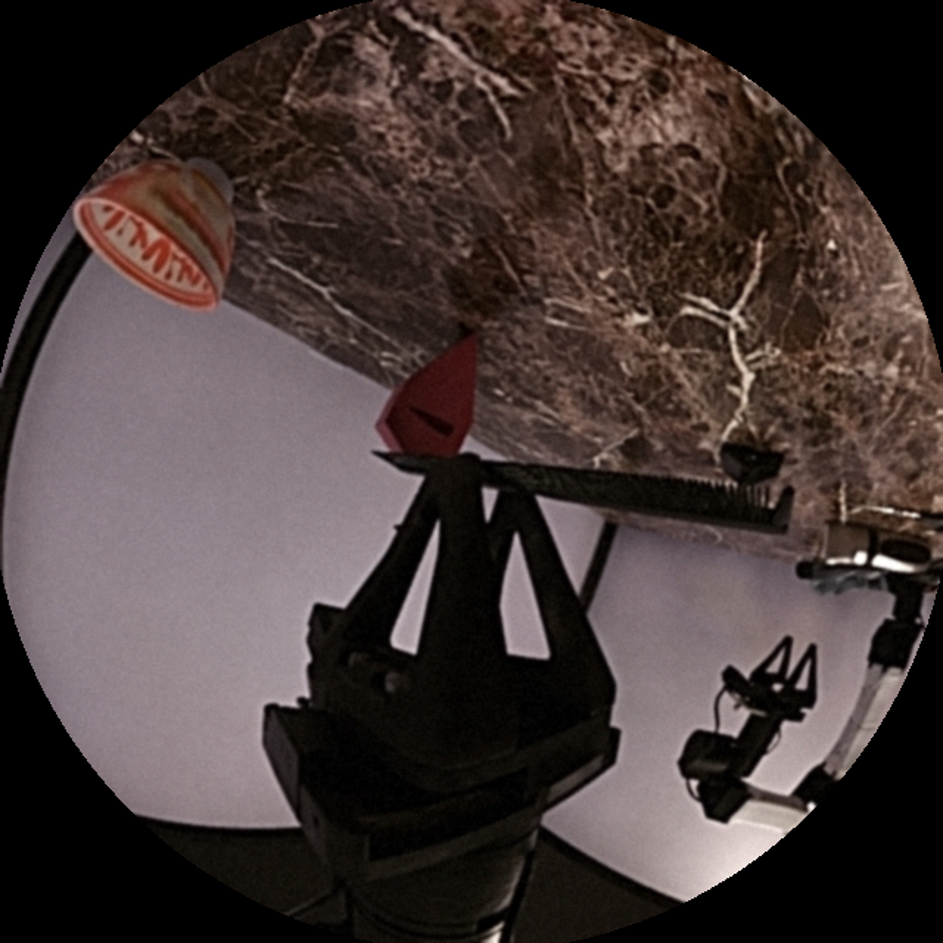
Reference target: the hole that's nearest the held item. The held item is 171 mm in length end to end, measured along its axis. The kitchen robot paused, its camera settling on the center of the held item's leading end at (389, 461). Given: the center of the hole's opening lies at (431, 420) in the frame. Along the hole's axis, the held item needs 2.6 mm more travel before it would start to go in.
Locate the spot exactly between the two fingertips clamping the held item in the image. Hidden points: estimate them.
(486, 474)
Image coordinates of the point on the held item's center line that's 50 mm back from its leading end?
(435, 466)
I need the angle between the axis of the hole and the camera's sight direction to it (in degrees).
21°
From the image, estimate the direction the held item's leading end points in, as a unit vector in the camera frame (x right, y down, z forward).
[-0.59, -0.07, 0.80]
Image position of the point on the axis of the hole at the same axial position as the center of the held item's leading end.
(433, 419)
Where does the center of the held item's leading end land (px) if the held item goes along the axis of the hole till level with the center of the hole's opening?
(388, 461)
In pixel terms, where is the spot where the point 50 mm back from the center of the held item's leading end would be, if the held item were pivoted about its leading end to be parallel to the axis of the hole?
(417, 462)
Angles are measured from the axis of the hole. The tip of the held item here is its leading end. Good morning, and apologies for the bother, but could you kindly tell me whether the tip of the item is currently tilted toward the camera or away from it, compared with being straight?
Toward
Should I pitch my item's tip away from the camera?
Yes.
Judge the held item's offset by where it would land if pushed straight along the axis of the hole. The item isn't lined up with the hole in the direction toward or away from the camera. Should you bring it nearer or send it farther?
Farther
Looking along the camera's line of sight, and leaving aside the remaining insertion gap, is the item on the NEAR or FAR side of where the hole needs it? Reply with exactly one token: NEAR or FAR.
NEAR
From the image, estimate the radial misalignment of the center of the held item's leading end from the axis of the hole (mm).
34.5 mm
